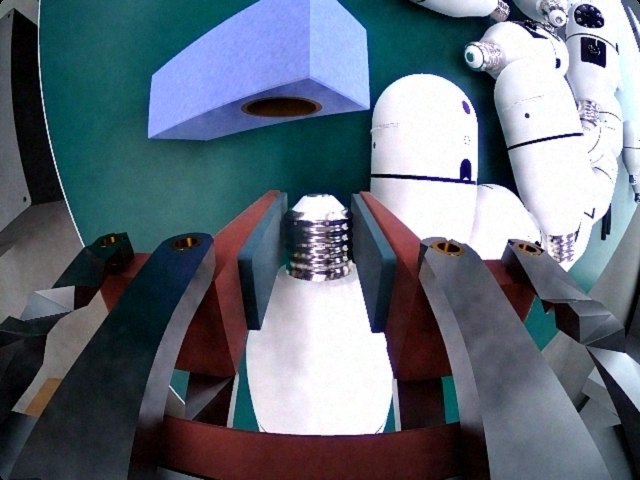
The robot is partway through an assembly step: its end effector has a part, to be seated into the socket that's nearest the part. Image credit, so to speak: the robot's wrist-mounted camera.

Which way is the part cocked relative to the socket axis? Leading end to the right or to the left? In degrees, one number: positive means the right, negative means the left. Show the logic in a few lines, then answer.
Leading end at [318, 194]
50 mm back along its center line: [320, 321]
If it were straight, that would be at [319, 323]
The difference has a component of 1.0 px to the right
At about 2.5 px/mm, that's 1.0 / 2.5 = 0.4 mm
Its rear end leans asin(0.4 / 50) = 0° that way
Final answer: 0

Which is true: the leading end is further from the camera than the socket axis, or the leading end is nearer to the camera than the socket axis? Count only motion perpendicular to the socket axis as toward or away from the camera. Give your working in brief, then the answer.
Leading end at [318, 194], socket at [281, 108]
Gap along the axis ≈ 32.0 mm
Pushed straight in, it lands at [317, 104]
Its miss has a component of 3.1 px nearer to the camera
Scale that way ≈ 0.73 px/mm
Offset = 3.1 / 0.73 = 4.2 mm
Final answer: nearer

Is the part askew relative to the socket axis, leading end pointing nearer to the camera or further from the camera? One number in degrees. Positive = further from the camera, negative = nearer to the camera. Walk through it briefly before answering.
Leading end at [318, 194]
50 mm back along its center line: [320, 321]
If it were straight, that would be at [319, 323]
The difference has a component of 1.7 px further from the camera
At about 1.22 px/mm, that's 1.7 / 1.22 = 1.4 mm
Its rear end leans asin(1.4 / 50) = 2° that way, so its leading end points nearer to the camera
Final answer: -2

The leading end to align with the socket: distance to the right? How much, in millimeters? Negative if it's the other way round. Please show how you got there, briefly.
Leading end at [318, 194], socket at [281, 108]
Gap along the axis ≈ 32.0 mm
Pushed straight in, it lands at [317, 104]
Its miss has a component of 36.0 px to the right
Scale that way ≈ 2.81 px/mm
Offset = 36.0 / 2.81 = 12.8 mm
Final answer: -12.8
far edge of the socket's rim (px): [283, 116]
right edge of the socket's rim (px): [316, 107]
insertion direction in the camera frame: [-0.01, -0.98, -0.21]
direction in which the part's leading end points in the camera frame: [-0.01, -0.97, -0.24]
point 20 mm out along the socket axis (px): [281, 161]
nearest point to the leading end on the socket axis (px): [282, 194]
